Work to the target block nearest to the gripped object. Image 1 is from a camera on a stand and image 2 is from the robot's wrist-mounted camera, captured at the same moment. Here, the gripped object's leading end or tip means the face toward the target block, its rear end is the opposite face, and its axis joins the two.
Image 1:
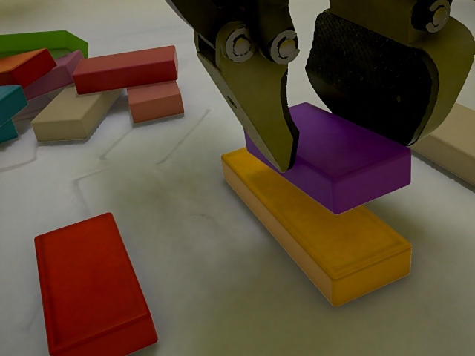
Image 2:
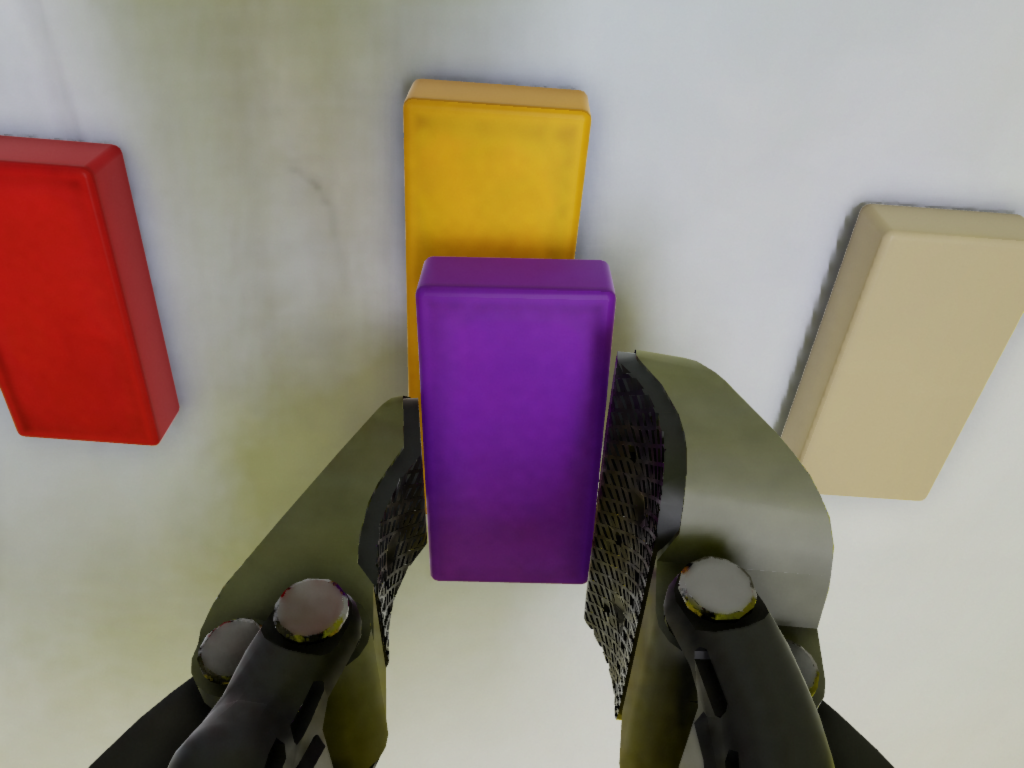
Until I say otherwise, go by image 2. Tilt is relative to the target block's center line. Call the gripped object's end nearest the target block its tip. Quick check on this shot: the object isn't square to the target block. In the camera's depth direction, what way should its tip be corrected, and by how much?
Toward the camera, 4°
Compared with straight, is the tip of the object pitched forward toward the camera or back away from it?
The tip is pitched back away from the camera.
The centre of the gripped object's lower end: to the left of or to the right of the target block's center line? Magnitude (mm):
6 mm right
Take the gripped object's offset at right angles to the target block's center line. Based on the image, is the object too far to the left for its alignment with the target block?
No
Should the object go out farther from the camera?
No
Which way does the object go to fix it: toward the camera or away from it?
Toward the camera, 5 mm.
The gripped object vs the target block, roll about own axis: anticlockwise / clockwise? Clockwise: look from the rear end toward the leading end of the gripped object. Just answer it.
anticlockwise
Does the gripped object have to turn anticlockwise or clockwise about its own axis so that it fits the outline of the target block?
clockwise
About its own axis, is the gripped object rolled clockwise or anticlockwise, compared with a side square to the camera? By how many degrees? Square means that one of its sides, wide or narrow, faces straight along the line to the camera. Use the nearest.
0 degrees
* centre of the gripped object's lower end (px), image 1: (320, 166)
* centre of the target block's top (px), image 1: (300, 191)
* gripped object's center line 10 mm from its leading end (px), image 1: (318, 140)
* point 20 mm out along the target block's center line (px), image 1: (296, 144)
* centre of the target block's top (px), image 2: (485, 350)
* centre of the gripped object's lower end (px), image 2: (513, 412)
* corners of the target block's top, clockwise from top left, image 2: (399, 96), (594, 110), (543, 524), (408, 516)
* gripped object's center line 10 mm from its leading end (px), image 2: (512, 446)
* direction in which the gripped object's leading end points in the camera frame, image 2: [0.02, -0.53, 0.85]
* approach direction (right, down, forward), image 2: [0.03, -0.59, 0.81]
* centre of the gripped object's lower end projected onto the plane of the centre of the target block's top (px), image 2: (514, 374)
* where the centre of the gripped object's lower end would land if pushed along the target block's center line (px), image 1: (321, 193)
